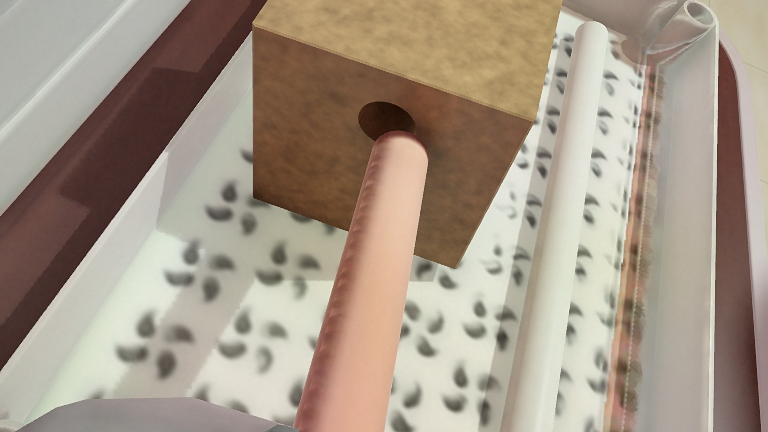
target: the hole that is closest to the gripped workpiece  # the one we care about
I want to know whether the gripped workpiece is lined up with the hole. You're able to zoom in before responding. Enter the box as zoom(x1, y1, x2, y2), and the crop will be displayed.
zoom(220, 60, 500, 340)
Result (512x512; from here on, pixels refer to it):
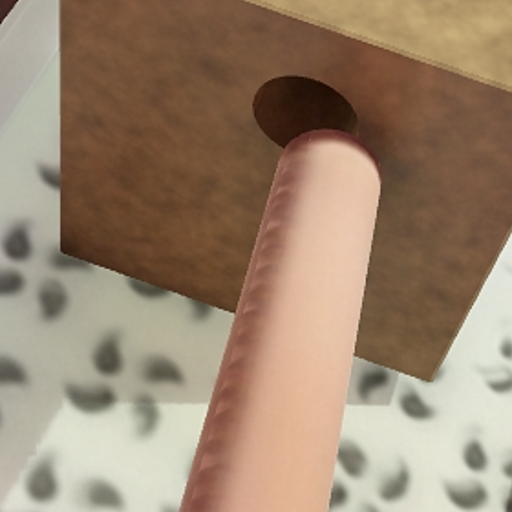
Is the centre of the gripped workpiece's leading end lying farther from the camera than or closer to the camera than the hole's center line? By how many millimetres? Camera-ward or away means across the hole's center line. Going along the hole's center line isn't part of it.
Farther, 2.9 mm
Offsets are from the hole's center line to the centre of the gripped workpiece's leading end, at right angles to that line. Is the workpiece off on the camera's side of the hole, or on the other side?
the other side
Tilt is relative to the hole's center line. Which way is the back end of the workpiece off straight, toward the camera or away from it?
Toward the camera, by 15°.
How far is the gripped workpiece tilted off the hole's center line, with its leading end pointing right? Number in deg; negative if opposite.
-5
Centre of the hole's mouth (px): [305, 118]
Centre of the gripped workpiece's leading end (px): [329, 173]
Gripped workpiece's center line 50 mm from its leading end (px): [274, 419]
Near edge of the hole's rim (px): [319, 81]
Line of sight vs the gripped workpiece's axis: 35°
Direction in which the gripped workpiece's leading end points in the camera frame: [0.15, -0.64, 0.76]
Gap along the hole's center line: 5.6 mm
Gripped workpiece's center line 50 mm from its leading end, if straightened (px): [217, 464]
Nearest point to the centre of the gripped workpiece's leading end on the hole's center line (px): [294, 145]
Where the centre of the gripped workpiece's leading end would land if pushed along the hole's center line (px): [340, 147]
